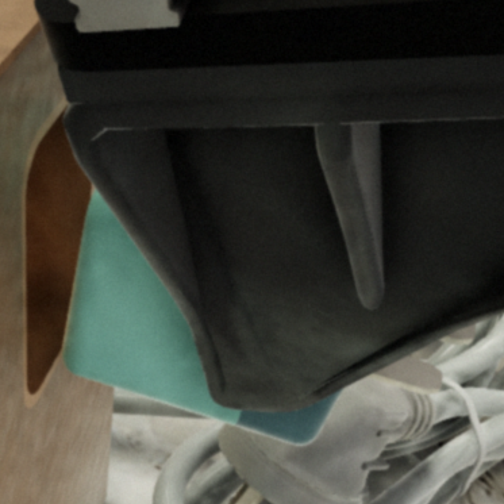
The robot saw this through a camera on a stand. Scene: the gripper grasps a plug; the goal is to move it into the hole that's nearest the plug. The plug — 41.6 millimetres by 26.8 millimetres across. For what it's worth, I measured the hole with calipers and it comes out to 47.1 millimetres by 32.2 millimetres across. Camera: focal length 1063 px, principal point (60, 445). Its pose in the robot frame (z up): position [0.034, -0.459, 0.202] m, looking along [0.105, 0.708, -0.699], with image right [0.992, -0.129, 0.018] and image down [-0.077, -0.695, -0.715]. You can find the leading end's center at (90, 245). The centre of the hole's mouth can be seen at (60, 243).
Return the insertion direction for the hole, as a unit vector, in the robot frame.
[-0.89, 0.45, 0.00]
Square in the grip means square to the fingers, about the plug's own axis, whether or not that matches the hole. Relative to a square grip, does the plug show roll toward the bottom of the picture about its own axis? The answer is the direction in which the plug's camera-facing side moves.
No
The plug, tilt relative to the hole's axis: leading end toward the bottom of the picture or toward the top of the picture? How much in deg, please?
Up, 5 deg
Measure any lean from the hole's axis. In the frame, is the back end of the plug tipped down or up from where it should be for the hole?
down
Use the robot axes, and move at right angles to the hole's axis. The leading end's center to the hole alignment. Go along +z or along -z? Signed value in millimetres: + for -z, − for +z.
-1
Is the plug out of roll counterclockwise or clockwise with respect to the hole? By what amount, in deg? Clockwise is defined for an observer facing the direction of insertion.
Counterclockwise, 9 deg
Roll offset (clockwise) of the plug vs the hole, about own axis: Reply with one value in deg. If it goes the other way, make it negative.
-9
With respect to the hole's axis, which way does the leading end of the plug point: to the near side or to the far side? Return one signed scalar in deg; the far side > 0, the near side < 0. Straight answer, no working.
-7
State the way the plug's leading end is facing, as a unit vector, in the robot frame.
[-0.91, 0.40, 0.15]
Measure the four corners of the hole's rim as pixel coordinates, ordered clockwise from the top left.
(96, 64), (86, 303), (27, 411), (25, 161)
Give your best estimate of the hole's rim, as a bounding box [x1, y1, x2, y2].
[25, 64, 96, 411]
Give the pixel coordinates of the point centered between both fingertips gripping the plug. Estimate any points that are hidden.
(341, 316)
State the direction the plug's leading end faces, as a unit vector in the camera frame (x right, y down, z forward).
[-0.95, -0.31, 0.08]
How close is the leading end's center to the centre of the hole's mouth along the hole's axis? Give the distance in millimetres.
4 mm
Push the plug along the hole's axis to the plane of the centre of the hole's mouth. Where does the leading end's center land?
(65, 240)
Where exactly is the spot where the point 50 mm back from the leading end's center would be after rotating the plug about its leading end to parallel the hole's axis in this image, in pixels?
(397, 310)
